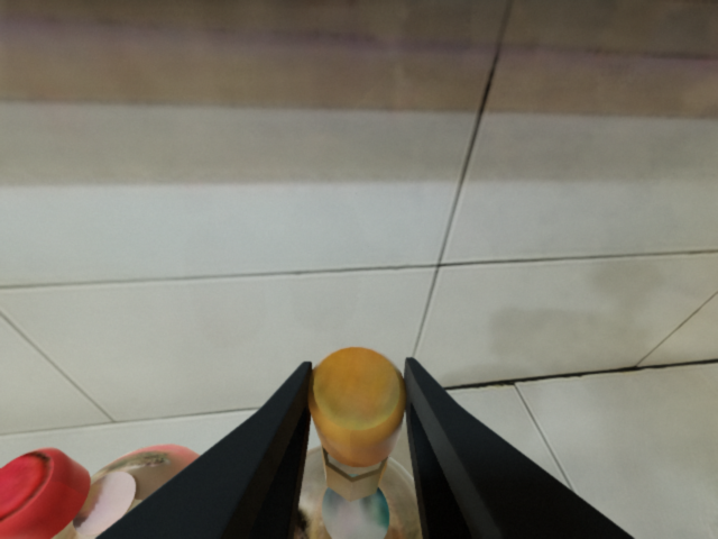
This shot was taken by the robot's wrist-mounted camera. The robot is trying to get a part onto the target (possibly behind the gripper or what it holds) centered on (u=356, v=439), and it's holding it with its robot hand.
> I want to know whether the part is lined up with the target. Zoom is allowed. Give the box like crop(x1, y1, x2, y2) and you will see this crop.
crop(260, 350, 440, 530)
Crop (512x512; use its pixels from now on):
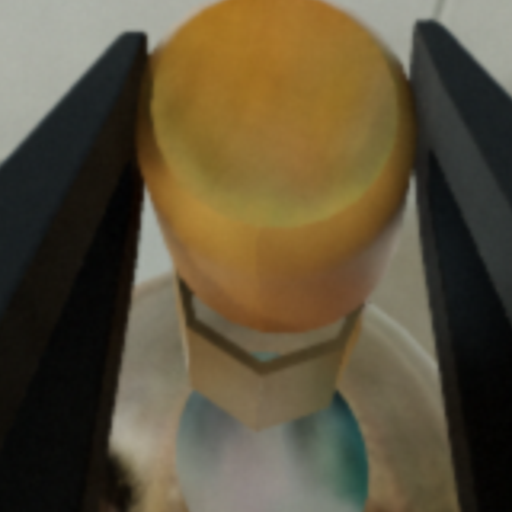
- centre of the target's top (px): [274, 252]
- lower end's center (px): [280, 194]
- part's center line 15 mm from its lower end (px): [284, 148]
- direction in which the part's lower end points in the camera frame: [-0.03, 0.72, 0.69]
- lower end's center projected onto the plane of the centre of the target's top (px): [279, 205]
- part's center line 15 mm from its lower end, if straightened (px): [285, 142]
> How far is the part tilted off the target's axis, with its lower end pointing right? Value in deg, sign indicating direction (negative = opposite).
0
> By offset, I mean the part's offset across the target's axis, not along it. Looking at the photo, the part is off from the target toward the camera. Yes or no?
No
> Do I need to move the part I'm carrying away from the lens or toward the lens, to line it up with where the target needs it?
I need to move it toward the lens.
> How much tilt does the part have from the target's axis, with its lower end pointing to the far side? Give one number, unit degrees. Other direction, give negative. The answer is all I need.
3
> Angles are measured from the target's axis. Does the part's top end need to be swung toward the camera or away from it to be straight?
The top end needs to be swung away from the camera.
